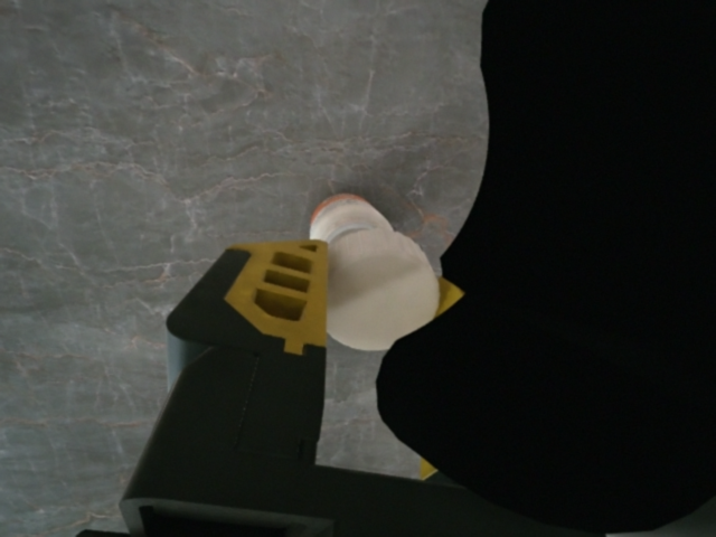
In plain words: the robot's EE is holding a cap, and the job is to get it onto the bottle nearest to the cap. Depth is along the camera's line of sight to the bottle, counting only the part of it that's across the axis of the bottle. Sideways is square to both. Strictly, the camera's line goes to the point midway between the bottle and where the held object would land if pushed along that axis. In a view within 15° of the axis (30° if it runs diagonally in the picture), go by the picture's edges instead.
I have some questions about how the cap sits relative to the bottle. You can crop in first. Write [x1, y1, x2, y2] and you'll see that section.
[250, 130, 470, 350]
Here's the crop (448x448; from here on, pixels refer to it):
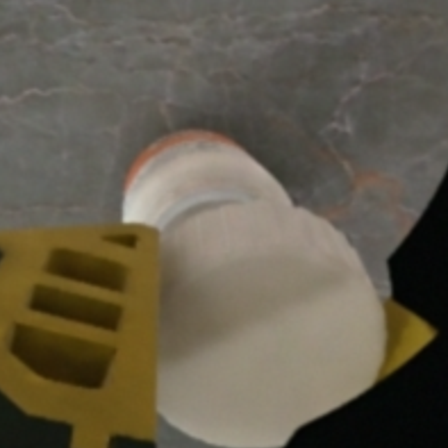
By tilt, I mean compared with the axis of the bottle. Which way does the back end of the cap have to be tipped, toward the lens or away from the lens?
Toward the lens
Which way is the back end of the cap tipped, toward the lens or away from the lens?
Away from the lens
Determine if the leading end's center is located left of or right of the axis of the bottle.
right
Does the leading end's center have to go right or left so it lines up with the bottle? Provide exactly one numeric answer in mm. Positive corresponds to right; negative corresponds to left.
-2.7
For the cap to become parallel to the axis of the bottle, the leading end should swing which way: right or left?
left
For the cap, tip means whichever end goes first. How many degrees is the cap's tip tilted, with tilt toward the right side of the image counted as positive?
6°
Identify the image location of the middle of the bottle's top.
(222, 270)
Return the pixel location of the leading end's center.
(251, 307)
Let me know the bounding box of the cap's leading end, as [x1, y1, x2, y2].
[134, 200, 366, 398]
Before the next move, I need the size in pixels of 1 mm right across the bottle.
4.7
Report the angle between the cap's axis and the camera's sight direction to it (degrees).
33°
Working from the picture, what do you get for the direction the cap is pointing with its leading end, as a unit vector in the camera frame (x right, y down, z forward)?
[-0.08, -0.50, 0.86]
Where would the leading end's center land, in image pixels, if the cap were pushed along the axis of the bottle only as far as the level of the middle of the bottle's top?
(233, 265)
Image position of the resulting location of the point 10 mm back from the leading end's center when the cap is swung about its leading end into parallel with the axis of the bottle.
(260, 327)
